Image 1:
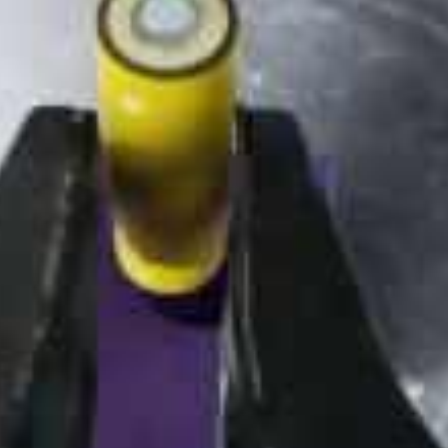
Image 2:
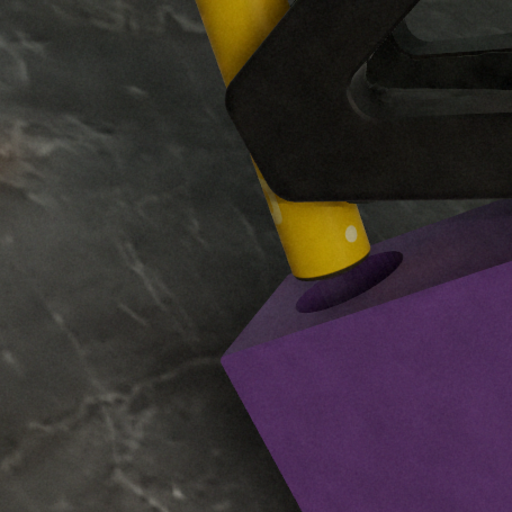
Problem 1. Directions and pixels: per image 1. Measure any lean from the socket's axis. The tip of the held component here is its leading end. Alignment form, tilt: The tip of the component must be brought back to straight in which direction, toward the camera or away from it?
The tip must be brought back 8° toward the camera.

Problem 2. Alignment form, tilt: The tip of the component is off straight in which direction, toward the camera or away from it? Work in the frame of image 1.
The tip is off straight by 8° away from the camera.

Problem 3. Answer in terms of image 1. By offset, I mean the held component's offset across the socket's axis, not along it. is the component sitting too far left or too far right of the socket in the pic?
too far left

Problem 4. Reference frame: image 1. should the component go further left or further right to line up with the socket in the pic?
further right

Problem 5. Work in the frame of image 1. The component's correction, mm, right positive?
3.3 mm
